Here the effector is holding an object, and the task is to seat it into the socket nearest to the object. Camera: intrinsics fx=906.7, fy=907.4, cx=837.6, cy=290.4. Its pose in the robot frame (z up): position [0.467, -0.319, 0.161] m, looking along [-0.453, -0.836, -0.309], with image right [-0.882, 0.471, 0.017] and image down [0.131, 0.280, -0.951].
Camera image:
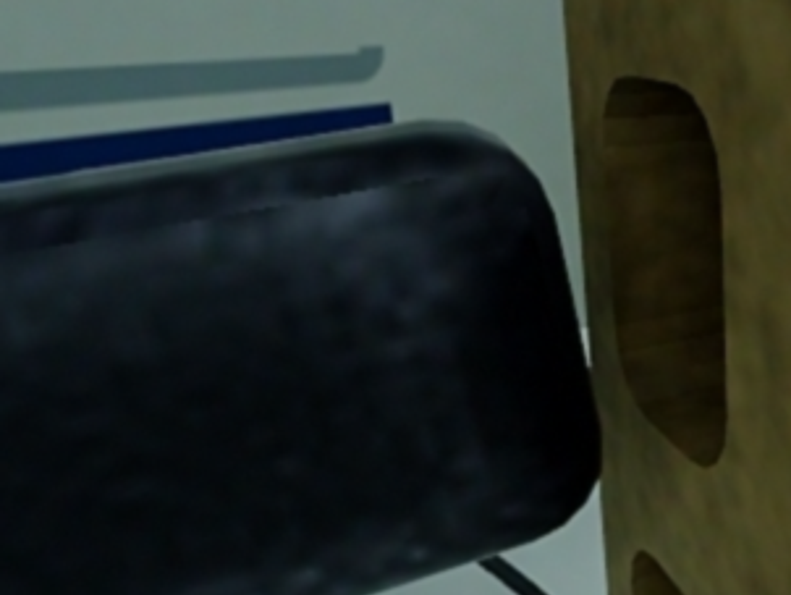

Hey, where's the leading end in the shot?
(568, 306)

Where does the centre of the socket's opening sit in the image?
(659, 270)

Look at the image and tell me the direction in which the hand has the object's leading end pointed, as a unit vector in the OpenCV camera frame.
[0.90, -0.24, 0.37]

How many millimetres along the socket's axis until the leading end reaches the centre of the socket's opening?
10 mm

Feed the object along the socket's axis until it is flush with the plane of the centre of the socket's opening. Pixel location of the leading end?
(666, 289)

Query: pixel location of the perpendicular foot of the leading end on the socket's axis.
(562, 285)

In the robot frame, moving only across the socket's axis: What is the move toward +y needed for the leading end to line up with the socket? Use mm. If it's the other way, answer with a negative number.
-2

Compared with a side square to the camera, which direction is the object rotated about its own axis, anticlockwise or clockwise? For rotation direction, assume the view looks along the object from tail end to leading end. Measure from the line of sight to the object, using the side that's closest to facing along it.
Clockwise

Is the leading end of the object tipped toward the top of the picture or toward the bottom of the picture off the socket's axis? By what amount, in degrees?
4 deg up

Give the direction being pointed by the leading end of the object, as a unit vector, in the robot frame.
[-0.99, 0.05, 0.13]

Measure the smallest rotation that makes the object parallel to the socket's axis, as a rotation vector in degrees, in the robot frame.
[1, -7, 9]

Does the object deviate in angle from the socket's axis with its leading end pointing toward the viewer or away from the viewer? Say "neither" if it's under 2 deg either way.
Toward

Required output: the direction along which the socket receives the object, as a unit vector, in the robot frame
[-1.00, -0.10, 0.00]
